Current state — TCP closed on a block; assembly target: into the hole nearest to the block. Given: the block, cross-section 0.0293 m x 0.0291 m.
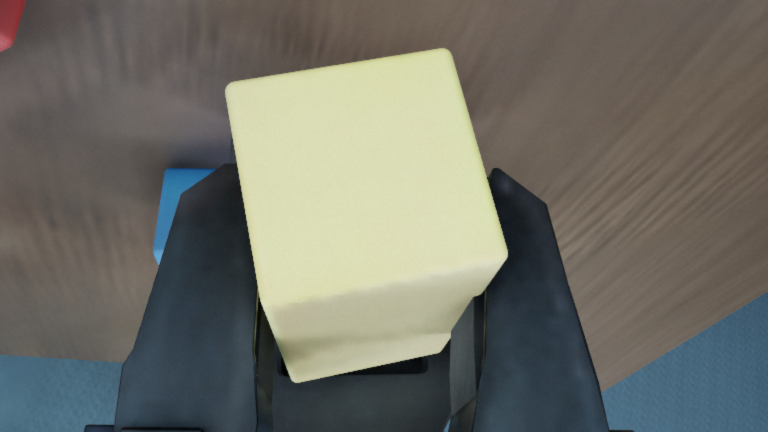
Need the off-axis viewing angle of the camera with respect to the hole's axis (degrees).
6

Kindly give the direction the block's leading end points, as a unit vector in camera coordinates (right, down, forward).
[-0.06, 0.34, 0.94]

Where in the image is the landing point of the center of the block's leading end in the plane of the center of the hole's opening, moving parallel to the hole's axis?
(352, 297)

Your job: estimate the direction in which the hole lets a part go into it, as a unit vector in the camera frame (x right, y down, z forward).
[-0.05, 0.20, 0.98]

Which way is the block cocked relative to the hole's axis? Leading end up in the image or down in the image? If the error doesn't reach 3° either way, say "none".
down

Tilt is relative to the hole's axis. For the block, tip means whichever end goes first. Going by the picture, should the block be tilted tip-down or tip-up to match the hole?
tip-up

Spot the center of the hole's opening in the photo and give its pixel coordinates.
(352, 299)

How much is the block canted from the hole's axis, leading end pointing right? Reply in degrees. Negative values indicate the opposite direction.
0

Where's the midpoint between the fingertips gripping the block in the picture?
(366, 218)

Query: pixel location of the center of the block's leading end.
(352, 294)

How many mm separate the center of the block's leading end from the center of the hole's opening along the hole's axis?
Hard to tell when looking along the axis: roughly 0 to 9 mm. A look from the side would settle it.

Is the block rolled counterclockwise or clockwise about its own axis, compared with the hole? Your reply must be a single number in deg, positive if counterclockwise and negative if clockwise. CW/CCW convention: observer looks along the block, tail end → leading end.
11

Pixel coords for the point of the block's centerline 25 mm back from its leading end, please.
(355, 256)

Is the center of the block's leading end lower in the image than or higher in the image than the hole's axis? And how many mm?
0.4 mm higher

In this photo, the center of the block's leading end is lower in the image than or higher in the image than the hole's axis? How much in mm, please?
0.4 mm higher

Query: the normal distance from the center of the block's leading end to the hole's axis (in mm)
0.4
